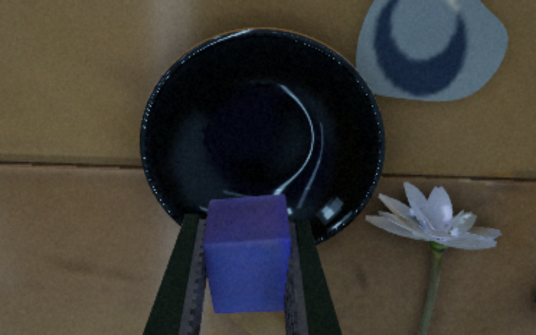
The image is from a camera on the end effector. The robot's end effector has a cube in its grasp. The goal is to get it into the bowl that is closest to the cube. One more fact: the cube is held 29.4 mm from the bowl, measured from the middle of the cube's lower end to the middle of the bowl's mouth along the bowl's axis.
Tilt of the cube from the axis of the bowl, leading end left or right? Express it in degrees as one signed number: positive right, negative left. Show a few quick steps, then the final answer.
Leading end at (249, 229)
20 mm back along its center line: (248, 261)
If it were straight, that would be at (249, 261)
The difference has a component of 0.6 px left
At about 2.91 px/mm, that's 0.6 / 2.91 = 0.2 mm
Its tail end leans asin(0.2 / 20) = 1° that way, so its leading end points right
=> 1
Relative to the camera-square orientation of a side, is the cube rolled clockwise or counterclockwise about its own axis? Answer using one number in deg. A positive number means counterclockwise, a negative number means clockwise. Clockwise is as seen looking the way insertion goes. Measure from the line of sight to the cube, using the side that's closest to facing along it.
4
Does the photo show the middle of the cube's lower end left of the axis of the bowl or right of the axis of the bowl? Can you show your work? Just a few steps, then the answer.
Leading end at (249, 229), bowl at (263, 158)
Gap along the axis ≈ 29.4 mm
Pushed straight in, it lands at (248, 192)
Its miss has a component of 15.8 px left
Scale that way ≈ 2.38 px/mm
Offset = 15.8 / 2.38 = 6.6 mm
=> left
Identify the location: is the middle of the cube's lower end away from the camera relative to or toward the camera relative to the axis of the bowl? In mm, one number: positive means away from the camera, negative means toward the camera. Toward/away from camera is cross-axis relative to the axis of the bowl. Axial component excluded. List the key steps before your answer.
Leading end at (249, 229), bowl at (263, 158)
Gap along the axis ≈ 29.4 mm
Pushed straight in, it lands at (248, 192)
Its miss has a component of 33.2 px away from the camera
Scale that way ≈ 2.15 px/mm
Offset = 33.2 / 2.15 = 15.4 mm
=> 15.4
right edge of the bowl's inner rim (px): (379, 154)
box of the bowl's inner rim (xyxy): [146, 39, 378, 251]
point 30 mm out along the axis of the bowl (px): (265, 193)
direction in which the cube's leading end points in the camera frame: [-0.01, -0.54, 0.84]
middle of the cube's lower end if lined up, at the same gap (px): (265, 193)
